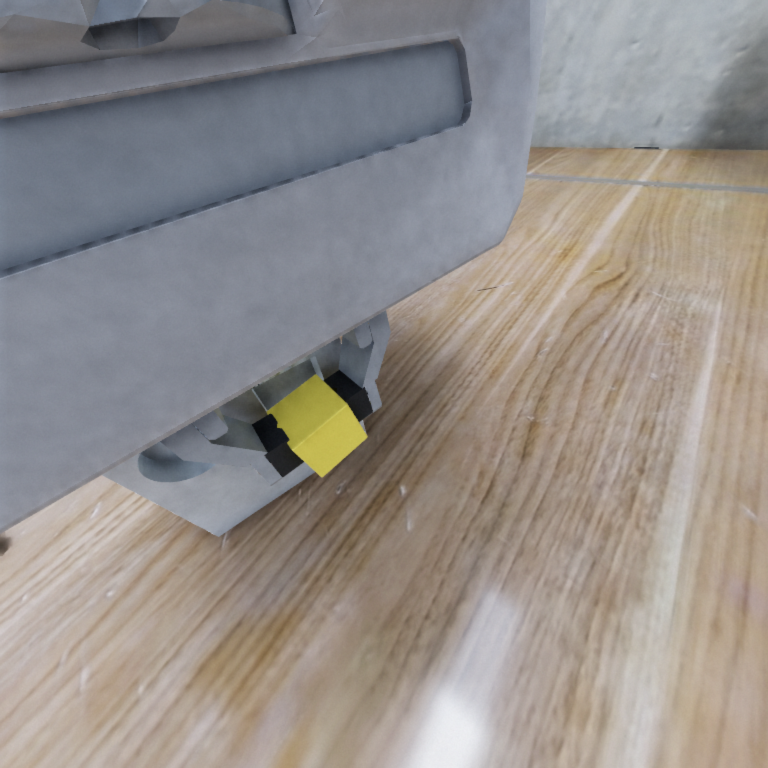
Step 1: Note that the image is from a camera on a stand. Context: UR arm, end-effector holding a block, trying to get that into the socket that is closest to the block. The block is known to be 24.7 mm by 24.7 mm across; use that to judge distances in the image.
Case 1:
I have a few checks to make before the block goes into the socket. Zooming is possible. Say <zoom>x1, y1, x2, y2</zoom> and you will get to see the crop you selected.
<zoom>210, 300, 390, 480</zoom>
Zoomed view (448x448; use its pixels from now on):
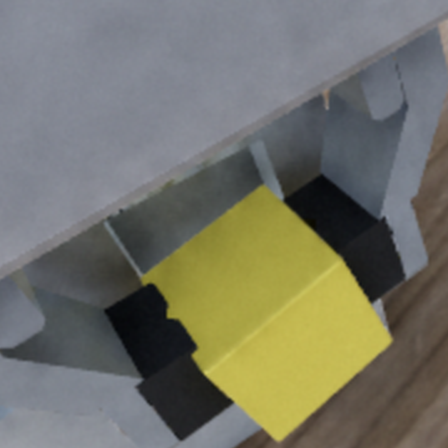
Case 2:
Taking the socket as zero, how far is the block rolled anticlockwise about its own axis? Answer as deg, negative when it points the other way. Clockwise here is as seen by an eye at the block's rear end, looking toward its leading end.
+9
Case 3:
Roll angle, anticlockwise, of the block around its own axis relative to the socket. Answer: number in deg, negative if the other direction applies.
+9
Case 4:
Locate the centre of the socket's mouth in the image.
x=213, y=234
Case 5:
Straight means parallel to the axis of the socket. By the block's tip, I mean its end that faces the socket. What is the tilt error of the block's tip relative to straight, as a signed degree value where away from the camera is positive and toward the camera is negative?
+4°
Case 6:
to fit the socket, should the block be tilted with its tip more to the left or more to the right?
right
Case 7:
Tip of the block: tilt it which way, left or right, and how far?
4° to the right
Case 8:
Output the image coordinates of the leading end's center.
x=237, y=271
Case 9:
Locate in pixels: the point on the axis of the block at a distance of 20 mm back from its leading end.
x=294, y=338
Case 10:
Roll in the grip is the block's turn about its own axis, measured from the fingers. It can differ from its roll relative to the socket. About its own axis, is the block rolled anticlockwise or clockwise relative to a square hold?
Anticlockwise
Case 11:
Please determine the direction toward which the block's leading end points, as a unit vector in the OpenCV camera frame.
[-0.62, -0.47, 0.63]
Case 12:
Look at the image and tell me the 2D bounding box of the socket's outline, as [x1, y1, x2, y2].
[102, 138, 301, 321]
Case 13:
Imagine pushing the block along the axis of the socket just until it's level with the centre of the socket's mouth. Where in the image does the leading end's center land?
x=216, y=241
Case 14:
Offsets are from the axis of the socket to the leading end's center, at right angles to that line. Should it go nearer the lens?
Yes
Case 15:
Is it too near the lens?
No
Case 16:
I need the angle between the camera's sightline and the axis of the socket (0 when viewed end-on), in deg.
44 deg
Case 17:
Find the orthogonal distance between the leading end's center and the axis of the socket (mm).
1.9 mm
